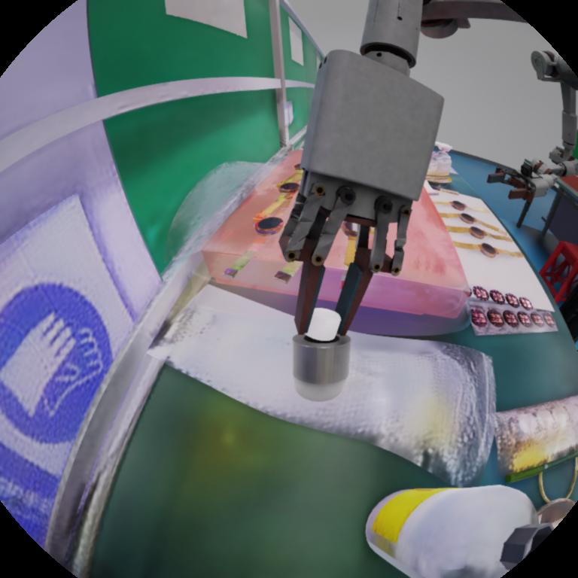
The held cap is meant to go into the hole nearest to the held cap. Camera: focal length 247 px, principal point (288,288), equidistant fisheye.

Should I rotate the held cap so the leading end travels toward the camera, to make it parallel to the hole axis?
Yes
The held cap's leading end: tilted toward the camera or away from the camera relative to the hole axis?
Away
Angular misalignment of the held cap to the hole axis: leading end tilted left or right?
Left
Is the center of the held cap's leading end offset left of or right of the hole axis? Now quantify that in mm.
2 mm left
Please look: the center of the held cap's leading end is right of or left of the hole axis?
Left
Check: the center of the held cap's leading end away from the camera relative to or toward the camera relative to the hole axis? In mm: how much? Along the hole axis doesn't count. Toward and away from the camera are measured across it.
Hard to tell from this view: probably between 1 mm toward and 12 mm away. I'd look again from closer, or from another side.
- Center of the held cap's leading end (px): (319,333)
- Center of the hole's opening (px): (321,338)
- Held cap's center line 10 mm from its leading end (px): (321,322)
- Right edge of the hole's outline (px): (339,338)
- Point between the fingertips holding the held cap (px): (320,325)
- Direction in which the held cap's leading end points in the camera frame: [-0.16, 0.95, 0.27]
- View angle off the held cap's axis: 65 degrees
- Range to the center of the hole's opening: 21.2 cm
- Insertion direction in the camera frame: [0.01, 1.00, 0.09]
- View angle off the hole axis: 74 degrees
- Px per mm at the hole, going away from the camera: 0.3
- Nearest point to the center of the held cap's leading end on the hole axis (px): (321,333)
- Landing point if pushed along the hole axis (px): (319,337)
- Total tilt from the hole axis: 15 degrees
